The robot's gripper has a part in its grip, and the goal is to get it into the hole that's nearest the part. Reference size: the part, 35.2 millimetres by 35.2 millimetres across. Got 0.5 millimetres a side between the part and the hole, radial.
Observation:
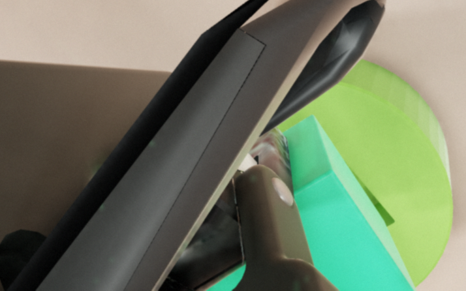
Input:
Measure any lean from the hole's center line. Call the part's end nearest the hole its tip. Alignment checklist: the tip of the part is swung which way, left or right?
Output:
left
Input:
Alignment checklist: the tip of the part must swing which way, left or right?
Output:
right
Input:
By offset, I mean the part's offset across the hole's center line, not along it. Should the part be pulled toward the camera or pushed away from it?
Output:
pushed
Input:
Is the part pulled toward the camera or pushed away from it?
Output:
pulled
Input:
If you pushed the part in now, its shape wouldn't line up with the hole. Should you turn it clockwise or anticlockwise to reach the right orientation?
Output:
Turn it anticlockwise.
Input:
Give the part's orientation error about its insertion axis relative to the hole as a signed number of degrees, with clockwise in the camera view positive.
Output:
8°
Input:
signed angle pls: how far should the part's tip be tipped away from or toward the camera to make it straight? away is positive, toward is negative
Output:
-7°
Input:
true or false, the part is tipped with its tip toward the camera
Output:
false
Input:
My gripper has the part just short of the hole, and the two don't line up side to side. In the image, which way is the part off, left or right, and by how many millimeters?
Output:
Left, 5.6 mm
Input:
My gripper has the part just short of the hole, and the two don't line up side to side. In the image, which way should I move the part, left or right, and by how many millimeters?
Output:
Right, 5.6 mm
